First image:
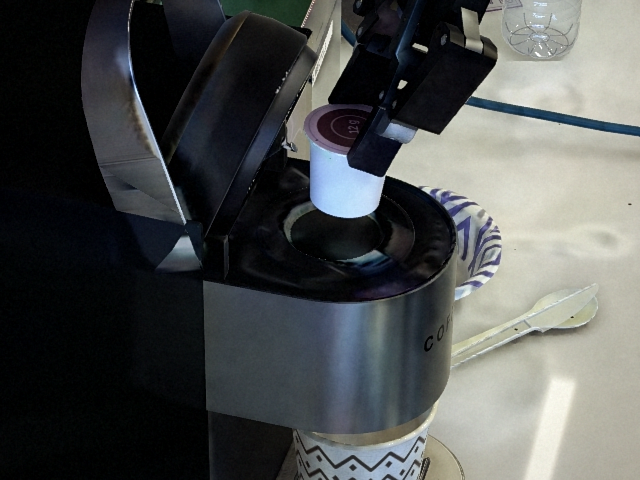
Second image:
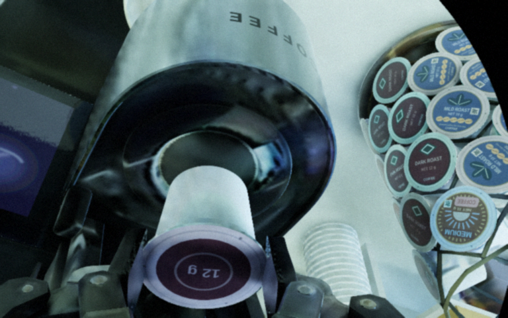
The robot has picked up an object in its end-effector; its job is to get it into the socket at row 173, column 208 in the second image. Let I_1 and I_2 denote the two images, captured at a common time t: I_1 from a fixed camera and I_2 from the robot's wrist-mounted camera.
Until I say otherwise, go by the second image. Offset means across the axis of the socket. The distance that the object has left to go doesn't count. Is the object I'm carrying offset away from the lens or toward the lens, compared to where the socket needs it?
It's offset toward the lens.
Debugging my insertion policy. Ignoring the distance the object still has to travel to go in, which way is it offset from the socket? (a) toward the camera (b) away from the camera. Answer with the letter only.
a
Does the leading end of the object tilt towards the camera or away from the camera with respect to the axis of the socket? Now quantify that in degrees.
away, 4°
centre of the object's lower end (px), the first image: [344, 198]
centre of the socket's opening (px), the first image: [335, 228]
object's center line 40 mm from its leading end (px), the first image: [351, 135]
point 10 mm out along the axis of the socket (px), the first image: [335, 213]
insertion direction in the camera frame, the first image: [-0.01, 0.80, 0.60]
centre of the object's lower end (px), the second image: [208, 195]
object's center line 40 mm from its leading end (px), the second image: [204, 262]
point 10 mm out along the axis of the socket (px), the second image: [207, 187]
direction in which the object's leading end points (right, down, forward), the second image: [-0.04, -0.61, 0.79]
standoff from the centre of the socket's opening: 19.4 mm
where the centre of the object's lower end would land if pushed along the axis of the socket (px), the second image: [209, 167]
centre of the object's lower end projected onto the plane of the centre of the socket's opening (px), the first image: [343, 228]
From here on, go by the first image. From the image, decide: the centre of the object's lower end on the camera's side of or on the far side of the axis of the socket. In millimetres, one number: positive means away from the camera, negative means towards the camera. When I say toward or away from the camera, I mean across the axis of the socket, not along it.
0.2
